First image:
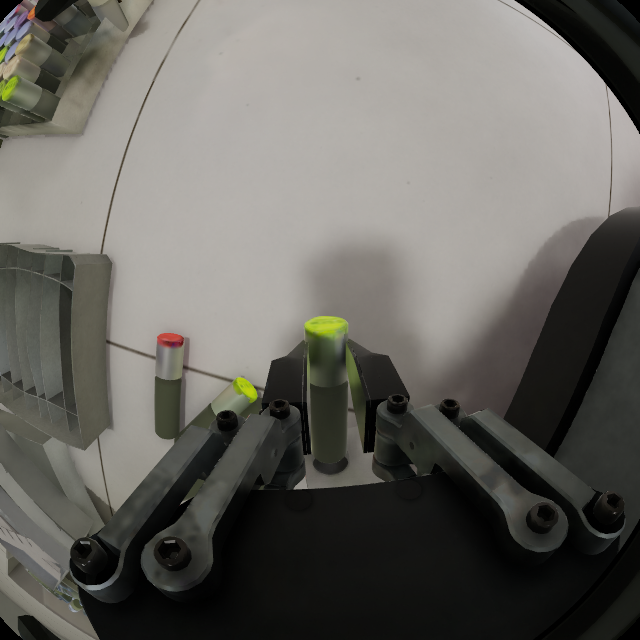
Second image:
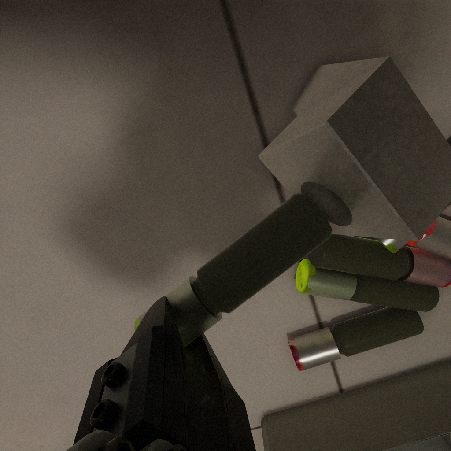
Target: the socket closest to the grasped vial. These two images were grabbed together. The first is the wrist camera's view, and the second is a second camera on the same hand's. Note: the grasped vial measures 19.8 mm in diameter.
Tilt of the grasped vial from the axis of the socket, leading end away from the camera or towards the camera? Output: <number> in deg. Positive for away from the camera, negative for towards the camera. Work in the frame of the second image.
-14
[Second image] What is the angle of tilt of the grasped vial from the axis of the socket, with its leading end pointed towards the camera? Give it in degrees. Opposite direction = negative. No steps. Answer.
+14
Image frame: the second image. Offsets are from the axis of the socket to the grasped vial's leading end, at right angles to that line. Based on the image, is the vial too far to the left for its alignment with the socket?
Yes
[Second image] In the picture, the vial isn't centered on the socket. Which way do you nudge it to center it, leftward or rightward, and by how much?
Rightward, 0.6 mm
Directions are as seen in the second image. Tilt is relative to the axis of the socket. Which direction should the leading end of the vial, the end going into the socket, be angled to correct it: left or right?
left
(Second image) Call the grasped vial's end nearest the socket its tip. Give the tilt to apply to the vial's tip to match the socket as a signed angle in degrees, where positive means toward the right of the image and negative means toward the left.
-10°
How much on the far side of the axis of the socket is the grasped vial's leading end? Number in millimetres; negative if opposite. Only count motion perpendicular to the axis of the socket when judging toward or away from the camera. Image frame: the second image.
+1.5
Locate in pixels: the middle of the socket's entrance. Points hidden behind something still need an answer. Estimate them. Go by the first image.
(330, 457)
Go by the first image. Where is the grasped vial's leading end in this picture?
(329, 452)
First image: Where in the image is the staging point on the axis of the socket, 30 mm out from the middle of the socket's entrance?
(329, 431)
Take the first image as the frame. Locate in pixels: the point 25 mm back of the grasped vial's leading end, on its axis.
(328, 418)
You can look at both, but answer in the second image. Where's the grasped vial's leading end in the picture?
(315, 212)
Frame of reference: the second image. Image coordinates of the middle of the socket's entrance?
(325, 204)
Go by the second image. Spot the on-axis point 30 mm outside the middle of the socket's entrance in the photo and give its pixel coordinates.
(269, 265)
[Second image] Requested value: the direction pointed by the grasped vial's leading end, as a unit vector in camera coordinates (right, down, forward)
[0.78, -0.62, -0.09]
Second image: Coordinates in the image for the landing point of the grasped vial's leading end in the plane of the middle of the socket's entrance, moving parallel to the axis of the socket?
(322, 204)
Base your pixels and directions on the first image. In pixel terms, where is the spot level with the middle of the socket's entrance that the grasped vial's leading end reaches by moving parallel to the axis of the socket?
(329, 455)
